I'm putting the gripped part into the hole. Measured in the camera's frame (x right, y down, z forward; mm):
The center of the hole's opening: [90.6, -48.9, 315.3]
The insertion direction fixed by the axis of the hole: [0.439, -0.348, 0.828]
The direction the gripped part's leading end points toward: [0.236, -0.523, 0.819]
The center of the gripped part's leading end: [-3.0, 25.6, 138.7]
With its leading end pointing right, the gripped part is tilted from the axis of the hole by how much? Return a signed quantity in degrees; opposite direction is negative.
-12
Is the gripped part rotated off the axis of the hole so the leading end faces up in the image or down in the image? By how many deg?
9° up
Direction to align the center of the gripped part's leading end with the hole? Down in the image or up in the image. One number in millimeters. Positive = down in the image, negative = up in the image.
0
